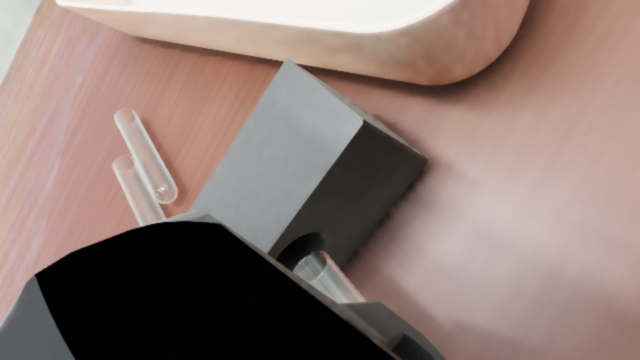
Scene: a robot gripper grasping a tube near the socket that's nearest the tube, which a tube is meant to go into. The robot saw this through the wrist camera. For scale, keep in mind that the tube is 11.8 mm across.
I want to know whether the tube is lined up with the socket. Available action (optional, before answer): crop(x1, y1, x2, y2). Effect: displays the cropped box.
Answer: crop(230, 210, 340, 320)
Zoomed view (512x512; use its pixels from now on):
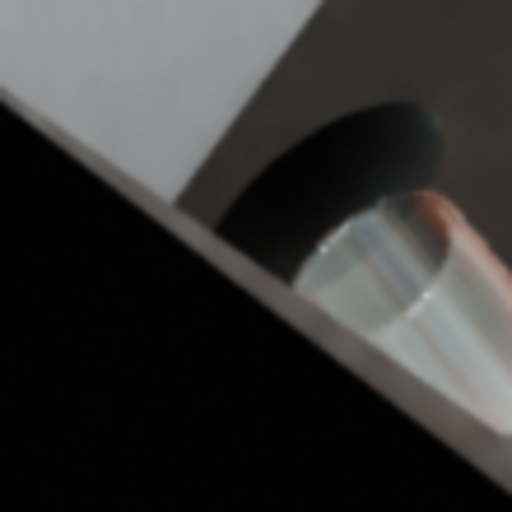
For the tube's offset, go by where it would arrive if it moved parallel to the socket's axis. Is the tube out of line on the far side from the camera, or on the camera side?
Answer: On the far side from the camera, 5 mm.
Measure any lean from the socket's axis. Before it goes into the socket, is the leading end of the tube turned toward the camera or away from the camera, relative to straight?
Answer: away
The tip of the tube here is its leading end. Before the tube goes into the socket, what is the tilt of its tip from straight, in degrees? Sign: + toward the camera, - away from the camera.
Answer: -9°
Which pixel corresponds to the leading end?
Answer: (374, 268)
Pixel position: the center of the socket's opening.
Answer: (326, 209)
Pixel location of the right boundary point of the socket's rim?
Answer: (439, 120)
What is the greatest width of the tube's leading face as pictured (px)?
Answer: 201
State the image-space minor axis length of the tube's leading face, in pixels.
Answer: 111
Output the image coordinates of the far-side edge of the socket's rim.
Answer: (364, 259)
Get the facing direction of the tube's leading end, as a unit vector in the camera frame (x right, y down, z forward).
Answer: [-0.53, -0.51, 0.67]
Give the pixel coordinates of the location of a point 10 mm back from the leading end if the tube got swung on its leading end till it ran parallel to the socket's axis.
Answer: (473, 399)
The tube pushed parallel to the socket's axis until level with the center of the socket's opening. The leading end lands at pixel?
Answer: (353, 242)
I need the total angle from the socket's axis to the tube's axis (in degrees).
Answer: 9
